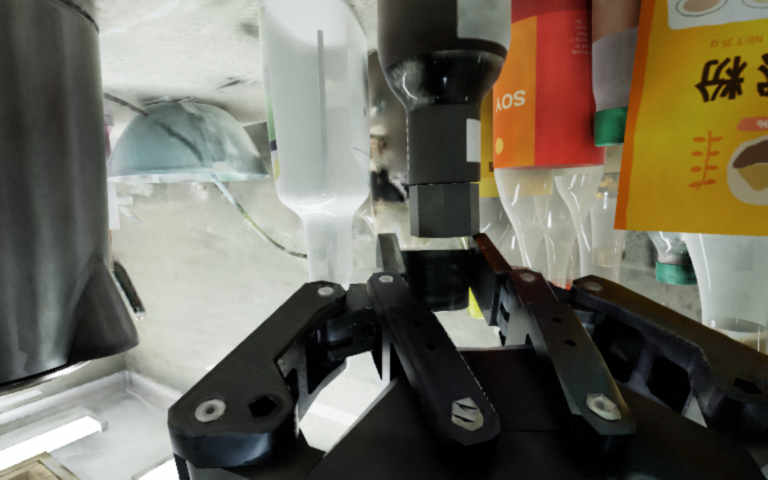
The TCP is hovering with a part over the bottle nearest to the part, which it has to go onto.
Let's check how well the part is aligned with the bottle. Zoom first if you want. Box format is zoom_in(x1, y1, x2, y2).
zoom_in(330, 200, 500, 370)
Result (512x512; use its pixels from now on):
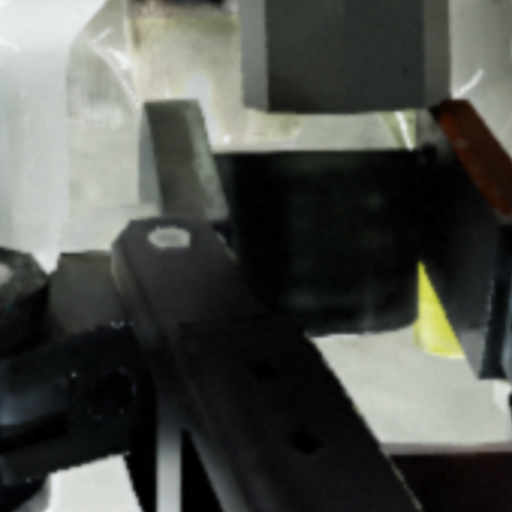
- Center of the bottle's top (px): (345, 103)
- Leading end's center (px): (298, 149)
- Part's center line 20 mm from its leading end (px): (301, 292)
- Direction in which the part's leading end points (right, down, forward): [-0.02, -1.00, 0.02]

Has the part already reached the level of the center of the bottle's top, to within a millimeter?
No
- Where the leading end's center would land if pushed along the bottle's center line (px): (296, 105)
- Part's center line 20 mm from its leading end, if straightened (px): (302, 288)

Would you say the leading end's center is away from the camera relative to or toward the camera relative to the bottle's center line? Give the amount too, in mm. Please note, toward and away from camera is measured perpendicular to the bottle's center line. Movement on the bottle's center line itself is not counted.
Can't tell exactly from this view: somewhere between 8.0 mm toward and 9.0 mm away. A closer look or another angle would help.

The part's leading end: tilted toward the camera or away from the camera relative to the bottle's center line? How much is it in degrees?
Away, 7°

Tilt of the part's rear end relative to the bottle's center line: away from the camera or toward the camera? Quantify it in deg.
Toward, 7°
